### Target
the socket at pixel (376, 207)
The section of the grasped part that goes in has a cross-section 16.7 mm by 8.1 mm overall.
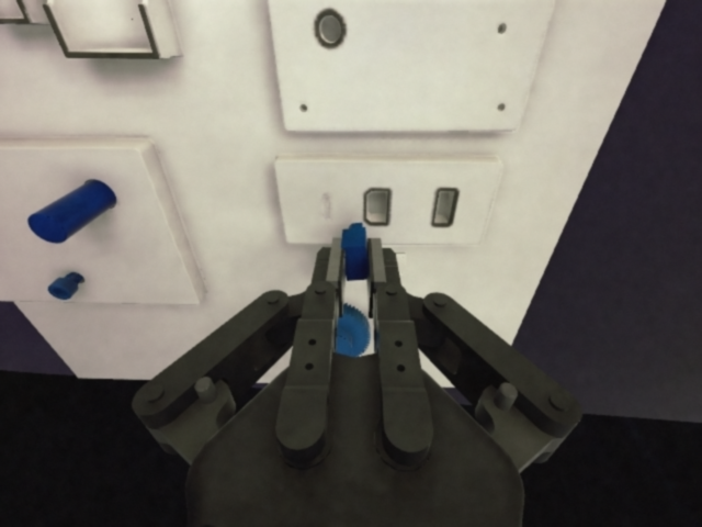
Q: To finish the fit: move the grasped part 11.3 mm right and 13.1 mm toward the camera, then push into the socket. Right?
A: No. Turn the grasped part 7 degrees clockwise, as seen from its back end. Then make that move, and slide it straight in.
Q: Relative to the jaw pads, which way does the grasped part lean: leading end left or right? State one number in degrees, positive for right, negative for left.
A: +1
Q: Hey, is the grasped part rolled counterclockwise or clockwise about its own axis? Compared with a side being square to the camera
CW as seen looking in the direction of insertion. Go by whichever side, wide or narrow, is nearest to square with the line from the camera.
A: counterclockwise
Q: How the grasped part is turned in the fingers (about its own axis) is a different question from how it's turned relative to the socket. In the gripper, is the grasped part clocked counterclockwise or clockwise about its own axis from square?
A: counterclockwise
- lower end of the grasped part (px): [356, 235]
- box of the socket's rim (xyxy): [366, 190, 387, 223]
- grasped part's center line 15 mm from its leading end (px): [356, 251]
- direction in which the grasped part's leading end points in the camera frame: [0.04, -0.61, 0.79]
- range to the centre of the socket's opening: 18.2 cm
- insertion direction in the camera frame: [0.03, -0.60, 0.80]
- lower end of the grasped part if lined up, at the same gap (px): [377, 214]
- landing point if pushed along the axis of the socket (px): [357, 228]
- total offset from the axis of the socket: 17.3 mm
